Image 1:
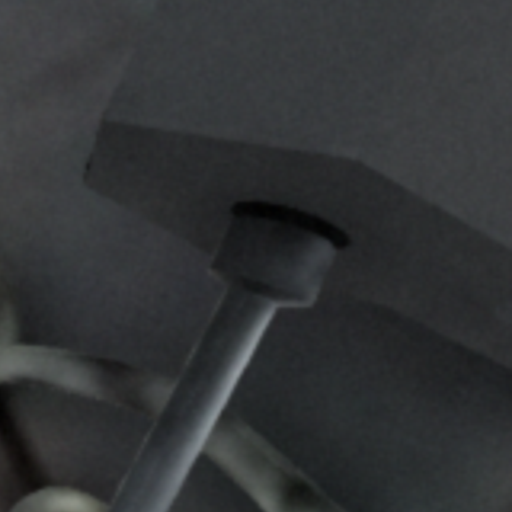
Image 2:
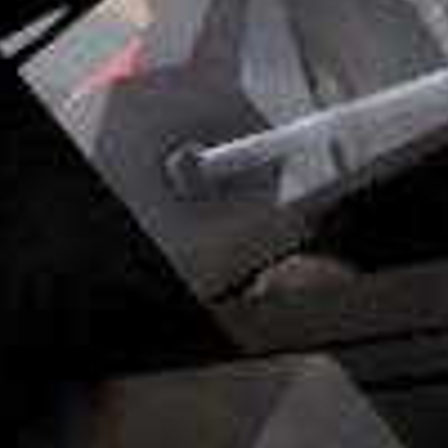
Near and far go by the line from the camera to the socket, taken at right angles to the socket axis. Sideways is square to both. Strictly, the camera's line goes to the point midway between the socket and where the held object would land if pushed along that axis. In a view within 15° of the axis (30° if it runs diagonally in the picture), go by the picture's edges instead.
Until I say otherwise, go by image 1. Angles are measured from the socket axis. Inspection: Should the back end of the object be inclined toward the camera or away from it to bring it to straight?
The back end should be inclined 4° toward the camera.

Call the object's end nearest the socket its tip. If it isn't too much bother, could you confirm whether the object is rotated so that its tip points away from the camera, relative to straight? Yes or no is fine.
No
